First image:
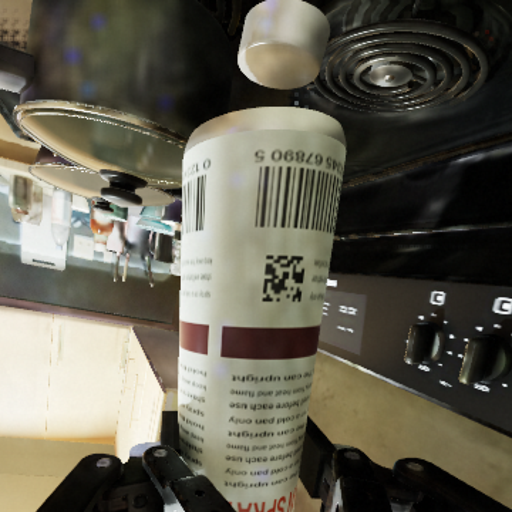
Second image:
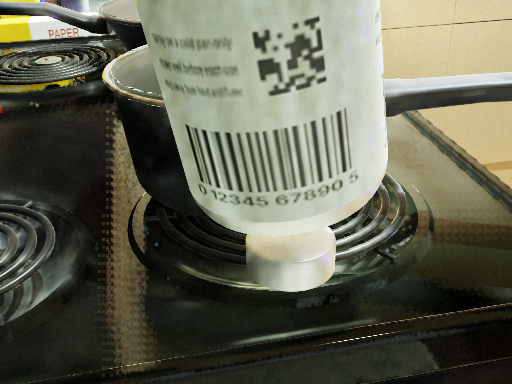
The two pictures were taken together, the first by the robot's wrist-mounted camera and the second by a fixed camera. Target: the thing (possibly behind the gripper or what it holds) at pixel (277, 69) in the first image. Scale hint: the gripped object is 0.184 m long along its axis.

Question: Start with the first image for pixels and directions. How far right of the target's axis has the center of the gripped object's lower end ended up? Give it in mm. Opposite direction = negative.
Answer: 1
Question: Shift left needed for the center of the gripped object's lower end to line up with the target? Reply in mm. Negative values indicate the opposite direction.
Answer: 1
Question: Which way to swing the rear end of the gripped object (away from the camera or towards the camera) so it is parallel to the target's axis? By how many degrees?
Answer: 0.6° away
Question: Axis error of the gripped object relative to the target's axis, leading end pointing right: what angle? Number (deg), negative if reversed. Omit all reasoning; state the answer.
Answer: -9.9
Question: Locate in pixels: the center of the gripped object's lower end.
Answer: (262, 140)
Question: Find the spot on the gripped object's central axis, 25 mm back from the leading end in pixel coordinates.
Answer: (256, 223)
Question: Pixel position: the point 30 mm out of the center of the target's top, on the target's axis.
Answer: (252, 177)
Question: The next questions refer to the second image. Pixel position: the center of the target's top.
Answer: (290, 236)
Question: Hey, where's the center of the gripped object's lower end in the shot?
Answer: (288, 178)
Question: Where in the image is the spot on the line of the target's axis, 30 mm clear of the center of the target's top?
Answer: (290, 140)
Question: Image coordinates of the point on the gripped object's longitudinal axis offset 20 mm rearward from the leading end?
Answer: (277, 113)
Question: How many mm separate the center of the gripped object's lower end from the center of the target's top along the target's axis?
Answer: 19 mm
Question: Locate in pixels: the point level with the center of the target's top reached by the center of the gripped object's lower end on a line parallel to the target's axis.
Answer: (289, 237)
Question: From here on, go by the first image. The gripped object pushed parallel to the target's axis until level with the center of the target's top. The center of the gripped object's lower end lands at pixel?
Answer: (279, 69)
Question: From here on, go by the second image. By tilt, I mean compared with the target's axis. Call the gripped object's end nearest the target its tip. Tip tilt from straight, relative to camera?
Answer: 6.0° away from the camera.
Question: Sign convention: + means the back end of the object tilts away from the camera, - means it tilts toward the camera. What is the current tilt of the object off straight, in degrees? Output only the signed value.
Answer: -6.0
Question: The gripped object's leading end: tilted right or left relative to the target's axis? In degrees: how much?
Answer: 7.9° right
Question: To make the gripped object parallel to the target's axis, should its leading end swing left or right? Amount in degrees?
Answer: 7.9° left
